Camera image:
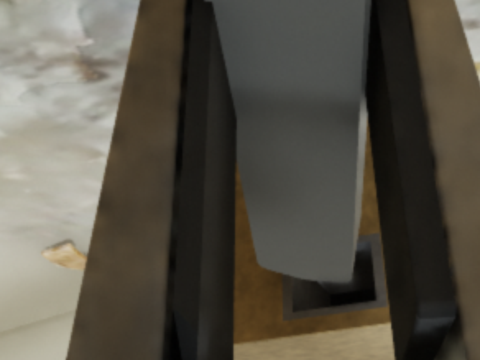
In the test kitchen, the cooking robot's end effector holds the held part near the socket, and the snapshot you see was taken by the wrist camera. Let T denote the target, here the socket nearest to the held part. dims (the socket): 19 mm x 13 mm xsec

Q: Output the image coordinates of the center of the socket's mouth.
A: (332, 276)
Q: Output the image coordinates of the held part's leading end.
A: (310, 249)
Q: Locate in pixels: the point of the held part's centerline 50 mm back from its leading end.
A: (303, 127)
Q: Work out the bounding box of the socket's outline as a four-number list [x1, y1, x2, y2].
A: [291, 241, 376, 312]
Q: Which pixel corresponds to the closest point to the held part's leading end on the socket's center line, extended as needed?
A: (302, 242)
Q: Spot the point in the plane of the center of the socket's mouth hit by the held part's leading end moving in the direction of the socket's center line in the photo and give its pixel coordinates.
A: (339, 282)
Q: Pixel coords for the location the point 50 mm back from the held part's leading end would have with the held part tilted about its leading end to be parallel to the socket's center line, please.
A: (214, 138)
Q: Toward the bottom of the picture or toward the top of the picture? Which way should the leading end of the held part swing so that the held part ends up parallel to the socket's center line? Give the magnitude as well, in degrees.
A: Up, 1 degree
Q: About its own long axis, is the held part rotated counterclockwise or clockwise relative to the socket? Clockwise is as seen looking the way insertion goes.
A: Clockwise
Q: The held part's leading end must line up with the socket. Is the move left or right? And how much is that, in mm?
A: Left, 1.7 mm
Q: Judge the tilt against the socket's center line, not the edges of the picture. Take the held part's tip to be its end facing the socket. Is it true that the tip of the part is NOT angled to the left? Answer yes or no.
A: no
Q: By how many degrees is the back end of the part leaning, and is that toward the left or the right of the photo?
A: 15°, toward the right.
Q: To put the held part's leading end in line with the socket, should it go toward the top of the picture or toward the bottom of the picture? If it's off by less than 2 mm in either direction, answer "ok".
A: ok
